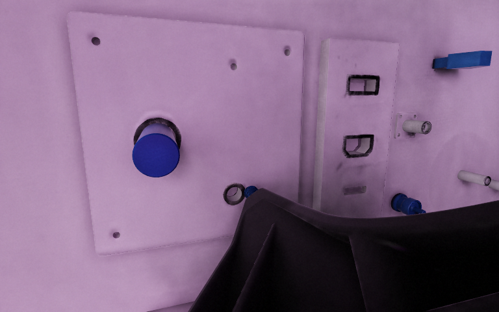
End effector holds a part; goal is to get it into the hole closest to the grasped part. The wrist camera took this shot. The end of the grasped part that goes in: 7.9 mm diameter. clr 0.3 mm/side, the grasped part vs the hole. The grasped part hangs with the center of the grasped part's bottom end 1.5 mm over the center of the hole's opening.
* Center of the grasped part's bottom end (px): (250, 192)
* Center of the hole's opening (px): (234, 194)
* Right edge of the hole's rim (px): (242, 193)
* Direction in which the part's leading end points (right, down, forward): [-0.29, -0.23, 0.93]
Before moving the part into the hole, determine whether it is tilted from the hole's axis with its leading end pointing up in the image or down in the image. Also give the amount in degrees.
Unclear from this view: somewhere between 17° up and 22° down. I'd look again from closer, or from another side.
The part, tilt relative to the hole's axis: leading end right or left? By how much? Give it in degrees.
Unclear from this view: probably between 20° left and 20° right. I'd look again from closer, or from another side.
